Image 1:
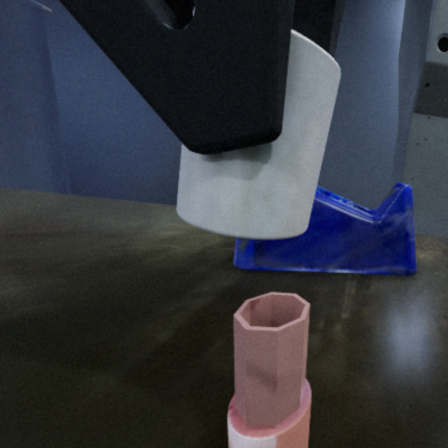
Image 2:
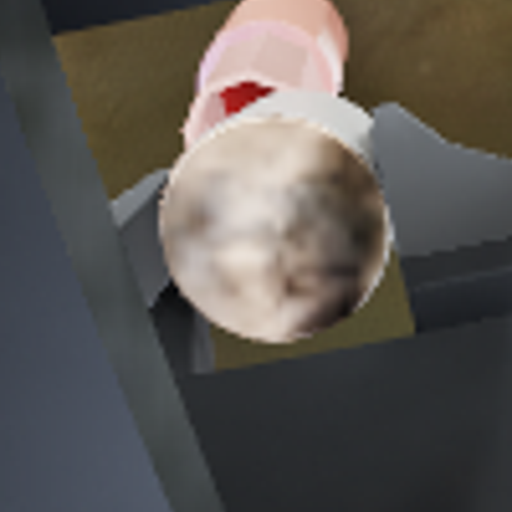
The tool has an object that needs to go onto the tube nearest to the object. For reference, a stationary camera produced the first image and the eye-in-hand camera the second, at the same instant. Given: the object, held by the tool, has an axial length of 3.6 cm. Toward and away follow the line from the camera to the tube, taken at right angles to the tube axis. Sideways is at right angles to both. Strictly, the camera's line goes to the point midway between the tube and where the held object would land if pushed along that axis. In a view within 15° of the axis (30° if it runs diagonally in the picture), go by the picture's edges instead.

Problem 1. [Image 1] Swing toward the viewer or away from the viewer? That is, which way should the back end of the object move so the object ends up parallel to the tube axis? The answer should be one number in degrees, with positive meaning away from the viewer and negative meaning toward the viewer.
4
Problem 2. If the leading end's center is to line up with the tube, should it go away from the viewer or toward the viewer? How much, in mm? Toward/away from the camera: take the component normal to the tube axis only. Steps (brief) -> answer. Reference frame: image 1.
Image 1: leading end at [249, 219], tube at [274, 309]
Image 2: leading end at [304, 185], tube at [249, 134]
Let g be the gap along the axis, d the offset away from image 1's camera, and s the offset to the right in image 1
s ≈ -6.2 mm
In image 1 it looks 20.2 mm out along the axis: 0.85 g + 0.53 d + 0.02 s = 20.2
In image 2 it looks 3.7 mm out along the axis: 0.27 g + 0.85 d - 0.46 s = 3.7
Solving: g = 29.0 mm, d = -8.2 mm
So: Away, 8.2 mm
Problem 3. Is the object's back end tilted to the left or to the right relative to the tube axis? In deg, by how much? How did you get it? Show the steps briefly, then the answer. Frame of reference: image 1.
Leading end at [249, 219]
10 mm back along its center line: [256, 176]
If it were straight, that would be at [249, 174]
The difference has a component of 7.0 px to the right
At about 5.12 px/mm, that's 7.0 / 5.12 = 1.4 mm
Its back end leans asin(1.4 / 10) = 8° that way, so its leading end points to the left
So: Right, 8°
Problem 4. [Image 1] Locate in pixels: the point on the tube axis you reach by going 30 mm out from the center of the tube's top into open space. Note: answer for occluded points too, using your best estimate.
[276, 209]
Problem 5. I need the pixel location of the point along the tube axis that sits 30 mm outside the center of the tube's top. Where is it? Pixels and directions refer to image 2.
[228, 189]
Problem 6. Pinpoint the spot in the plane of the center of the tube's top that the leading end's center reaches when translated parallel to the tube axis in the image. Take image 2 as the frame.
[315, 131]
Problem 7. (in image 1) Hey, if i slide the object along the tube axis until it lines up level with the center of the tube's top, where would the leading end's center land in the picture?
[249, 329]
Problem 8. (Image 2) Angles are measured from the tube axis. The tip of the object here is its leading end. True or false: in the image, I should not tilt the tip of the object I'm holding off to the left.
False
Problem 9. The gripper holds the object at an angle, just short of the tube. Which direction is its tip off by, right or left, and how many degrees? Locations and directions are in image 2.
Right, 4 degrees
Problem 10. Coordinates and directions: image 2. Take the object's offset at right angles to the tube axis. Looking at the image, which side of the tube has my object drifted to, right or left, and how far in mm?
Right, 9.6 mm
